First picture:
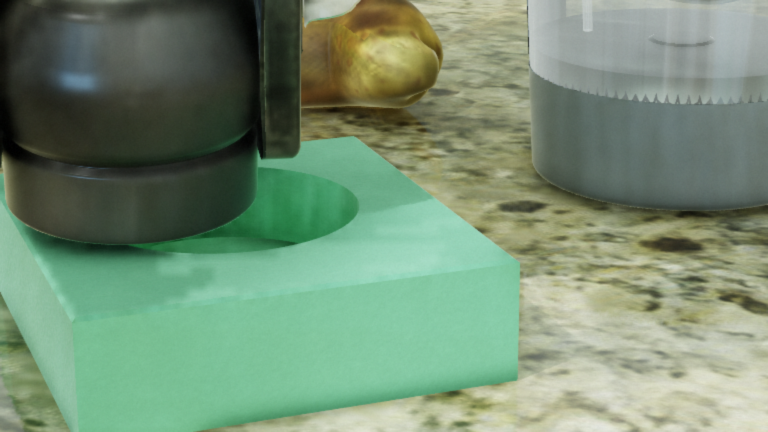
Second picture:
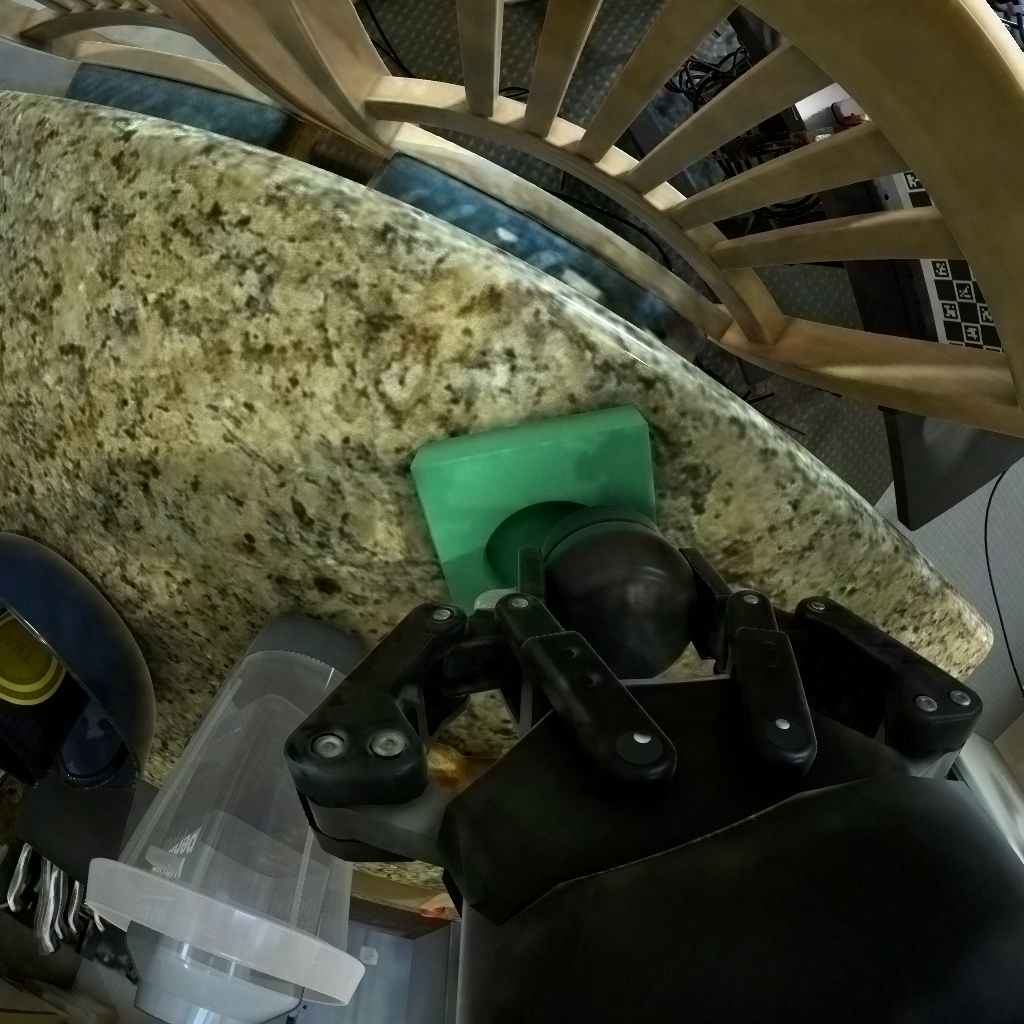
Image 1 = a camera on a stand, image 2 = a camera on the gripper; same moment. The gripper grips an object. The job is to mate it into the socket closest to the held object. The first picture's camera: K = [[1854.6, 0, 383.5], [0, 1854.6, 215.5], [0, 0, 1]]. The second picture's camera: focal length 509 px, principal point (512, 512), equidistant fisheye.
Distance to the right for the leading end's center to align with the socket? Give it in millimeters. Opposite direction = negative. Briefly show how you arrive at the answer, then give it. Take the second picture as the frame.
Leading end at (603, 565), socket at (555, 566)
Gap along the axis ≈ 4.4 mm
Pushed straight in, it lands at (601, 558)
Its miss has a component of 46.7 px to the right
Scale that way ≈ 2.74 px/mm
Offset = 46.7 / 2.74 = 17.0 mm
Answer: -17.0
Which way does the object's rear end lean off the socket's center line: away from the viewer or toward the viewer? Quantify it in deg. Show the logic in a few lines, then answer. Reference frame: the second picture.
Leading end at (603, 565)
30 mm back along its center line: (617, 612)
If it were straight, that would be at (617, 618)
The difference has a component of 6.3 px toward the viewer
At about 2.43 px/mm, that's 6.3 / 2.43 = 2.6 mm
Its rear end leans asin(2.6 / 30) = 5° that way, so its leading end points away from the viewer
Answer: Toward, 5°
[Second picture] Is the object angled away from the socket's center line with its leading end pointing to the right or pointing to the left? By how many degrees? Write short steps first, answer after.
Leading end at (603, 565)
30 mm back along its center line: (617, 612)
If it were straight, that would be at (617, 618)
The difference has a component of 1.7 px to the right
At about 3.23 px/mm, that's 1.7 / 3.23 = 0.5 mm
Its rear end leans asin(0.5 / 30) = 1° that way, so its leading end points to the left
Answer: Left, 1°
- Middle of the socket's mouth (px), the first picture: (220, 206)
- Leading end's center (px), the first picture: (132, 194)
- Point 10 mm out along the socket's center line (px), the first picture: (218, 157)
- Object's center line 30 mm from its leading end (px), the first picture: (125, 42)
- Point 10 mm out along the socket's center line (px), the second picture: (557, 582)
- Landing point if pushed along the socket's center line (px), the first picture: (133, 217)
